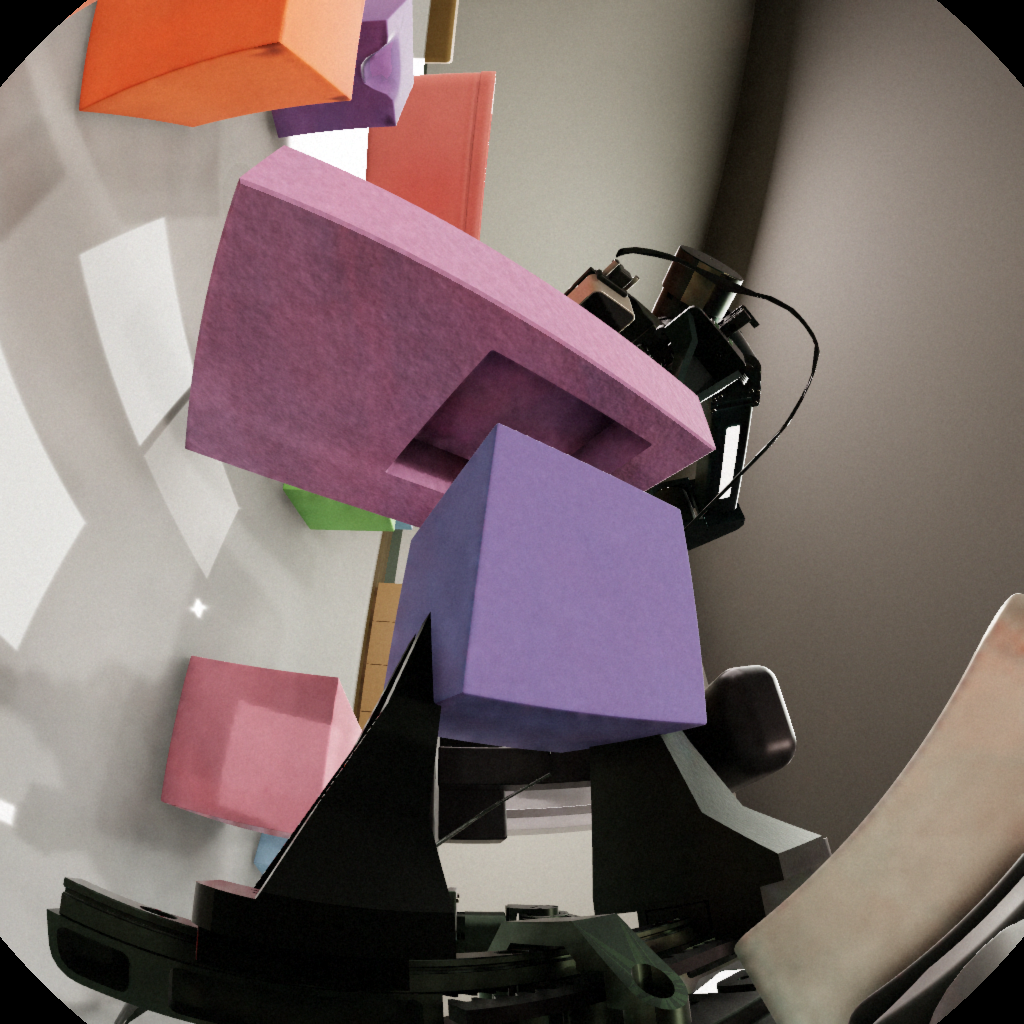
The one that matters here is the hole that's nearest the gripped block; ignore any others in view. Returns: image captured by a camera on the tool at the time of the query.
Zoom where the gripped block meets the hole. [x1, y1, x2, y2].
[230, 240, 790, 800]
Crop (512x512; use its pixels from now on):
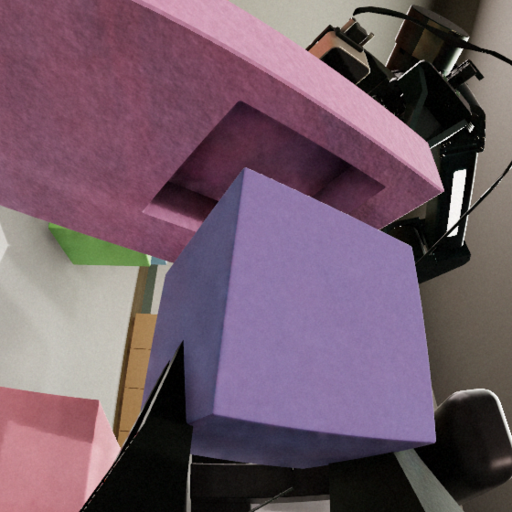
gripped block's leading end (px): [283, 261]
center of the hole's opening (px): [262, 199]
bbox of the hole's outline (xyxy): [141, 99, 389, 260]
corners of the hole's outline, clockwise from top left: [239, 99], [389, 188], [275, 260], [141, 212]
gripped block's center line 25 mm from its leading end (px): [281, 332]
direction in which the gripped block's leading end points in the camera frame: [0.06, -0.81, 0.59]
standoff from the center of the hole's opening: 25.8 mm

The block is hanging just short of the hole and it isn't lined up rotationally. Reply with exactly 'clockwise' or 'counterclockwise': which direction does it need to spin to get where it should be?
clockwise

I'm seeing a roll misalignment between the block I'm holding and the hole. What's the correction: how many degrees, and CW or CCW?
8° CW

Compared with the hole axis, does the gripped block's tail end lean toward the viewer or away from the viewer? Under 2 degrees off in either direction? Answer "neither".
toward

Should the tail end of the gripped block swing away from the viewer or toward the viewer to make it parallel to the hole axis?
away

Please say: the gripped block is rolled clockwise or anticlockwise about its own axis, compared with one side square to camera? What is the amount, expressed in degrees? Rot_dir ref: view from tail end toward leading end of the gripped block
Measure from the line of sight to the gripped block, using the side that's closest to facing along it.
31 degrees clockwise

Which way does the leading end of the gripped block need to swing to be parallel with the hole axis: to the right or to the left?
left

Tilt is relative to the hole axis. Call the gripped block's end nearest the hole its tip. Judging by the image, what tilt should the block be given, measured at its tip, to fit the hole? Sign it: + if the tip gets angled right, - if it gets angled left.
-4°

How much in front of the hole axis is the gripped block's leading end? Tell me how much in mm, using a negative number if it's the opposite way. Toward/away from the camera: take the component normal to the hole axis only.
0.6
